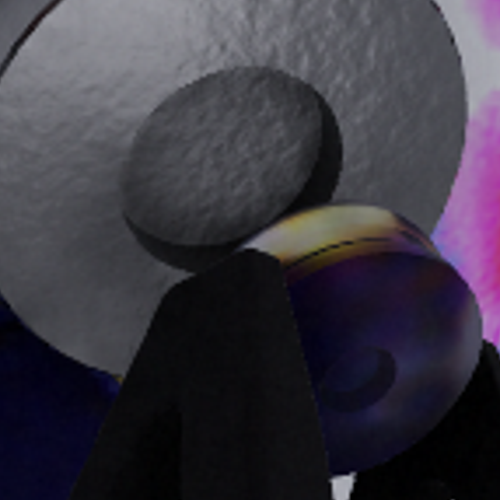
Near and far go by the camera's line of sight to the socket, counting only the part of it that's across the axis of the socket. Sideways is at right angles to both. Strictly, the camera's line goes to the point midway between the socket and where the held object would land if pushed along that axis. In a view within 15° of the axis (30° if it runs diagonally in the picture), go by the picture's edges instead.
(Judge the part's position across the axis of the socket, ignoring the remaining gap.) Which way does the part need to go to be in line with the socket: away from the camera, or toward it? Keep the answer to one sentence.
It needs to go toward the camera.
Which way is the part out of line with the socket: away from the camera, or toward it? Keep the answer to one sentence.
It is out of line away from the camera.
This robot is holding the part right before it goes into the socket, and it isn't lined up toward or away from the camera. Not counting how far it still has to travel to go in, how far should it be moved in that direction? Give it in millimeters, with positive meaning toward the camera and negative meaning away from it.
+2.5 mm
